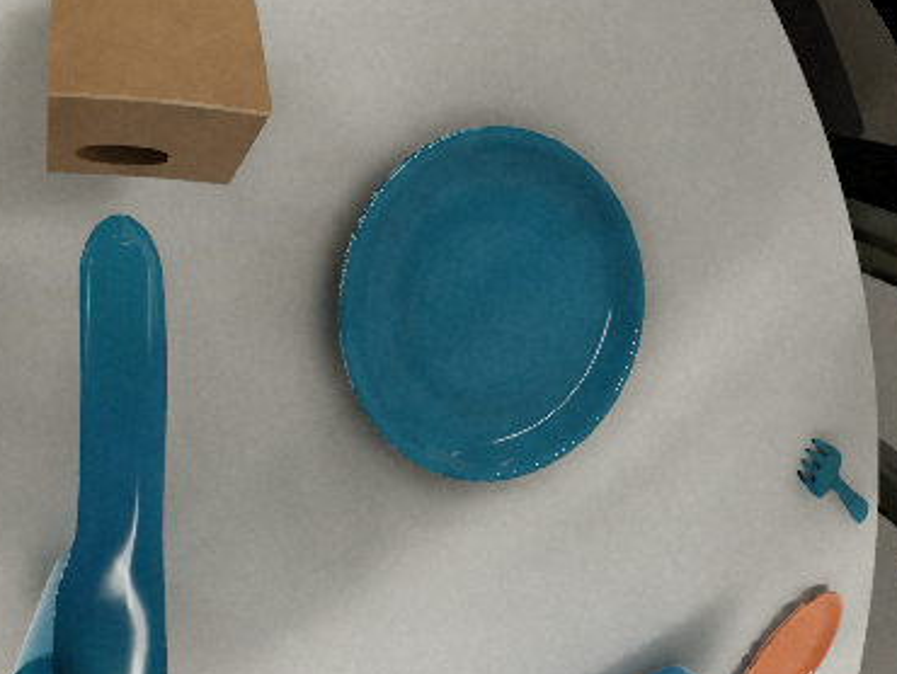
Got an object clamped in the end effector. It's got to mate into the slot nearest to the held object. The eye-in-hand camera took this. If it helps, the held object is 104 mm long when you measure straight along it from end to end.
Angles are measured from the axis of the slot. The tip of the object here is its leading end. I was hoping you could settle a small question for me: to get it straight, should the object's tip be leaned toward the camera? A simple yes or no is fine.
No

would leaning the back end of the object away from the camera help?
no

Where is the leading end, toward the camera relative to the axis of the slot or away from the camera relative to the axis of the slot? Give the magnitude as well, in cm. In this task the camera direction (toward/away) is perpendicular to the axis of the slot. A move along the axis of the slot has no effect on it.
toward, 0.33 cm

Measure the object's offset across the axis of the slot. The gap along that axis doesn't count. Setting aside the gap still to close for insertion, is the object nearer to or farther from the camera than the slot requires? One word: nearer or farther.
nearer
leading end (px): [120, 216]
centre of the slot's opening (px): [122, 155]
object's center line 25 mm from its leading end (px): [121, 388]
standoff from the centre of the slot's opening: 1.26 cm
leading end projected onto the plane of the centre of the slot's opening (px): [119, 144]
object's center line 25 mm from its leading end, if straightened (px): [120, 386]
